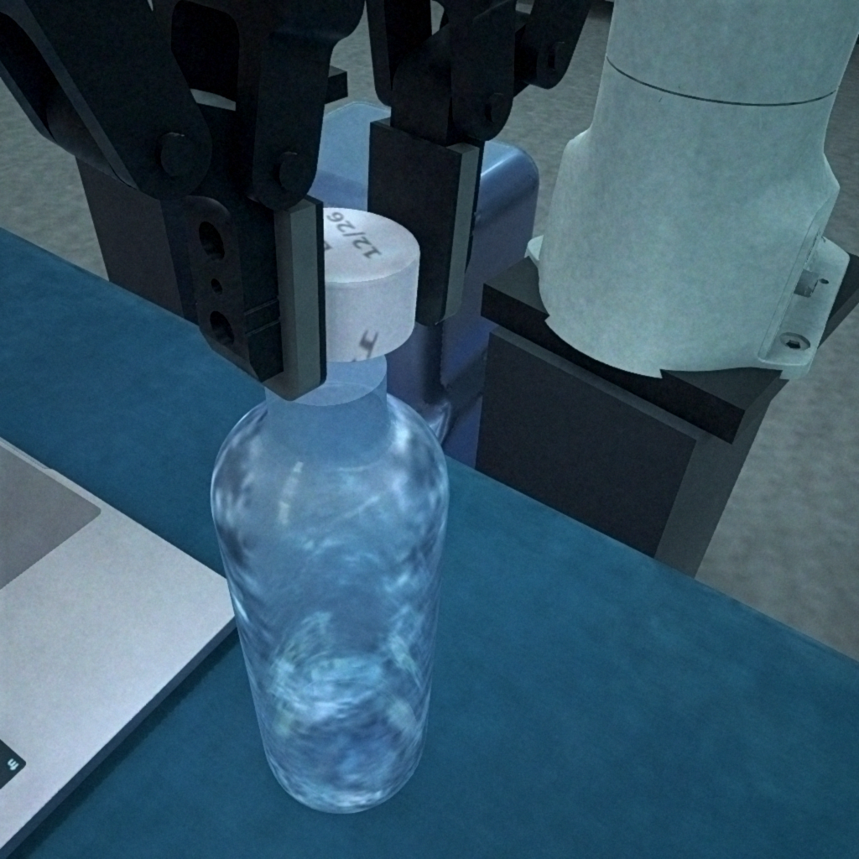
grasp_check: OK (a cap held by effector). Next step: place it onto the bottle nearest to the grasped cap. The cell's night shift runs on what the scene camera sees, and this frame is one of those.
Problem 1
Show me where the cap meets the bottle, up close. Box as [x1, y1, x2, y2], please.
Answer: [180, 200, 430, 450]
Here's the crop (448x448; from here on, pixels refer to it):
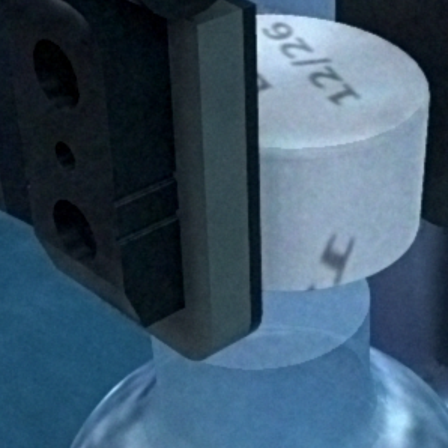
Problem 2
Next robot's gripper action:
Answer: Tilt the cap's back end 3 deg left and 3 deg to the near side, pivoting on its lower end. Move the cap 2.6 mm left and 1.5 mm to the near side. Then guide it straight on.
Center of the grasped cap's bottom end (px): (277, 212)
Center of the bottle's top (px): (260, 297)
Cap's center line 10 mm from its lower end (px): (278, 133)
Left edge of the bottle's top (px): (146, 302)
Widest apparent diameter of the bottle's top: 222 px
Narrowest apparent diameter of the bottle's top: 135 px
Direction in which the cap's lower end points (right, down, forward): [-0.09, 0.77, 0.63]
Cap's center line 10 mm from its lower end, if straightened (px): (273, 136)
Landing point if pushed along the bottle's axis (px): (281, 288)
